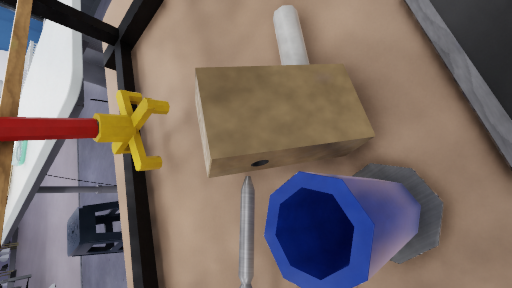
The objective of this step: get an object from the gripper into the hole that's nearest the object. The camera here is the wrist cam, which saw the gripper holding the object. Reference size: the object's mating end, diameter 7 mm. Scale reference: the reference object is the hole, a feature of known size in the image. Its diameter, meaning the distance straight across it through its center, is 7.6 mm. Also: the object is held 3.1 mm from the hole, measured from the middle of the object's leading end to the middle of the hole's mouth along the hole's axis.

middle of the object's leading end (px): (248, 176)
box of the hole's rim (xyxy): [252, 160, 267, 166]
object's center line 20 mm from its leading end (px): (247, 217)
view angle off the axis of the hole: 74 degrees
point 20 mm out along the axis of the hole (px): (270, 204)
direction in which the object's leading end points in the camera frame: [0.01, -0.95, 0.32]
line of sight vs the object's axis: 79 degrees
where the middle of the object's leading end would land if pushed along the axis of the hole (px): (246, 170)

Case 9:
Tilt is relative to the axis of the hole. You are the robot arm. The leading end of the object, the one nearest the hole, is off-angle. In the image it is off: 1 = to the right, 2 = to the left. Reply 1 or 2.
1

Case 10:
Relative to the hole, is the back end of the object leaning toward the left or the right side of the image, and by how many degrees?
Toward the left side, 14 degrees

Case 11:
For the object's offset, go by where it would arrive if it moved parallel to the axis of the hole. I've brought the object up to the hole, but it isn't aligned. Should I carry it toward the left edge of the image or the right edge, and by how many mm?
The right edge, 7.3 mm

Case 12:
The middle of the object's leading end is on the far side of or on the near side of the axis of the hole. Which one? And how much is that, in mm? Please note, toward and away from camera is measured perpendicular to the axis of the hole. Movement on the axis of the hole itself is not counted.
far side, 7.3 mm

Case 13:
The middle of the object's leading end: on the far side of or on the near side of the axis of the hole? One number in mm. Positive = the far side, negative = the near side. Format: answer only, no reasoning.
7.3
